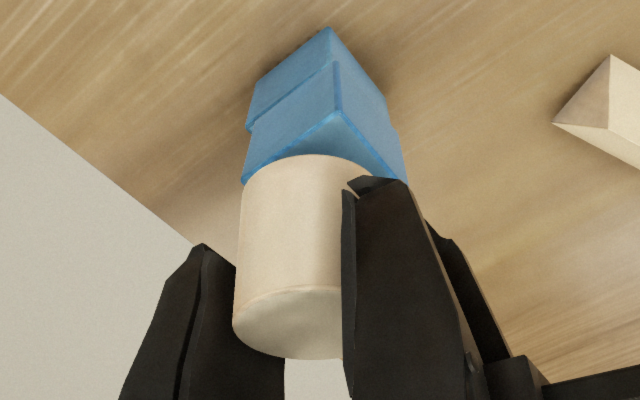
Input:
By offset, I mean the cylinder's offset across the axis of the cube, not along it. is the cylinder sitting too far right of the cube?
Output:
no
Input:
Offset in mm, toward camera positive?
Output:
2.4 mm
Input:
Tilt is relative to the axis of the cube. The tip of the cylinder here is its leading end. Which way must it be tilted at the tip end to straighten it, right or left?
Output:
right
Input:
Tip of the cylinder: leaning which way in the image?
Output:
Left
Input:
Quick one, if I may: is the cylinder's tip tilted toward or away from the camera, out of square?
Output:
Toward
